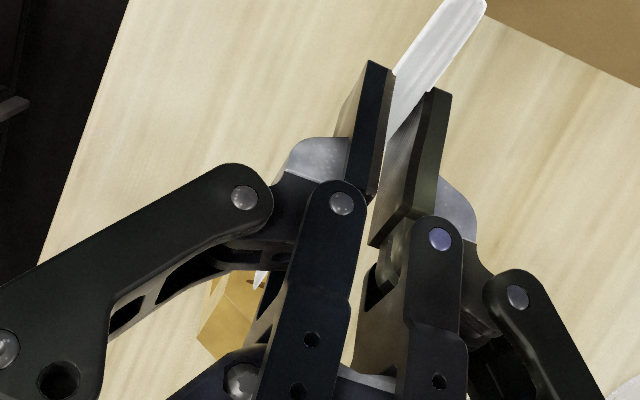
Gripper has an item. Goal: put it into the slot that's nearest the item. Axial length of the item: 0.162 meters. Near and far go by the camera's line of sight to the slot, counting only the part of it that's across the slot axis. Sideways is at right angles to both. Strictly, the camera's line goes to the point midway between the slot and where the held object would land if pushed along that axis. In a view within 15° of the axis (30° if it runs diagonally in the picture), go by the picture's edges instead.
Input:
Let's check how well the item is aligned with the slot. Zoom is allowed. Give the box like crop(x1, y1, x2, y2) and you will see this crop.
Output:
crop(220, 270, 320, 370)
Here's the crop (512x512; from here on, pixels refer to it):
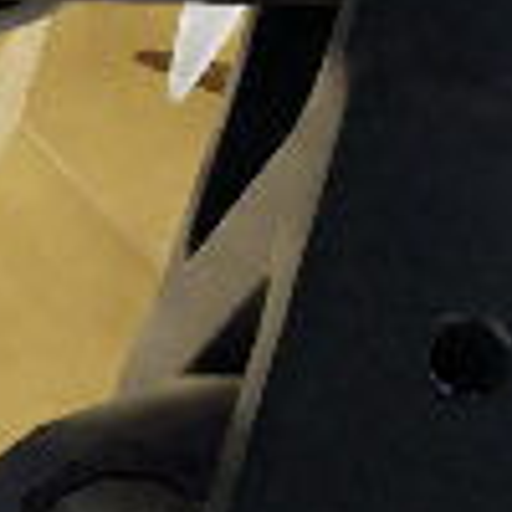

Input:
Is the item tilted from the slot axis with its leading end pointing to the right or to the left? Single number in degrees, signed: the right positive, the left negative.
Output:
1
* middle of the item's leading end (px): (277, 128)
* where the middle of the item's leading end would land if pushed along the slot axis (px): (262, 150)

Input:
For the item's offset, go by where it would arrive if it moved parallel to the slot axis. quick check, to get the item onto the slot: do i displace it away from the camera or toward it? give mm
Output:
away from the camera, 5 mm

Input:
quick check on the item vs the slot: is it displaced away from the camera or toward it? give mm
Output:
toward the camera, 5 mm
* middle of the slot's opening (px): (271, 96)
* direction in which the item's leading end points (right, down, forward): [-0.30, 0.49, 0.82]

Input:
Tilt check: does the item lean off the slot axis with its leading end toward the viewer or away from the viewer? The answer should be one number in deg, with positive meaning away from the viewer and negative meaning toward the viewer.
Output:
12

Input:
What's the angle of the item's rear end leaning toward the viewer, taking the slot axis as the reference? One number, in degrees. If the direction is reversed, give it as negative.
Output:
12
